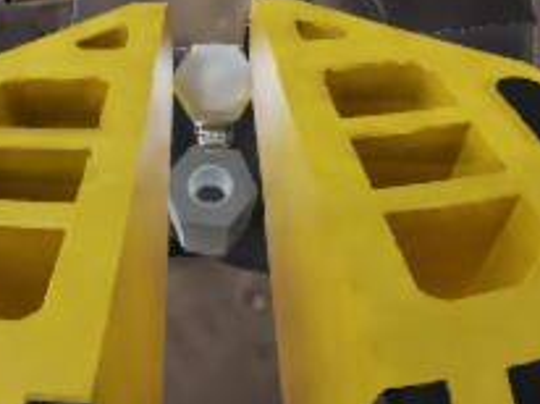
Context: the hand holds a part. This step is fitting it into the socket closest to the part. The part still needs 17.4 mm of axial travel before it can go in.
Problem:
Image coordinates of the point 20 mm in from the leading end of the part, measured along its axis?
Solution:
(214, 88)
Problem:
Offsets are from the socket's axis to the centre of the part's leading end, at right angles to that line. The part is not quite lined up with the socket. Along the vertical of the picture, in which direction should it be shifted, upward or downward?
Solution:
Downward
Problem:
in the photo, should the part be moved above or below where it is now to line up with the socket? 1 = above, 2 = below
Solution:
2
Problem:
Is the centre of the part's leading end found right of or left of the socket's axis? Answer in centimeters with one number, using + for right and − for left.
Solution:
0.06
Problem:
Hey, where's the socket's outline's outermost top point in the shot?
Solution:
(209, 167)
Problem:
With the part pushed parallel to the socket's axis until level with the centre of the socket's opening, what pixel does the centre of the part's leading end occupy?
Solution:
(213, 163)
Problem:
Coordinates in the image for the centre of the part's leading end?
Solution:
(214, 136)
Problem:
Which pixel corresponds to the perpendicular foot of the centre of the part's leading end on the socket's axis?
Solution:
(211, 161)
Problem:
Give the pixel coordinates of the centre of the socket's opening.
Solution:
(210, 185)
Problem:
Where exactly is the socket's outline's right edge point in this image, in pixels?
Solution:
(229, 185)
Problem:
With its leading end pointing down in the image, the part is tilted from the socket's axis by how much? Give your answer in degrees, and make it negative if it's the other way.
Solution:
3
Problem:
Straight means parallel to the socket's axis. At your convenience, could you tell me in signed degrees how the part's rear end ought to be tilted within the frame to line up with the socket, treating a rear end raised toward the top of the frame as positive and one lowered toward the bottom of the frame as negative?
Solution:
-3°
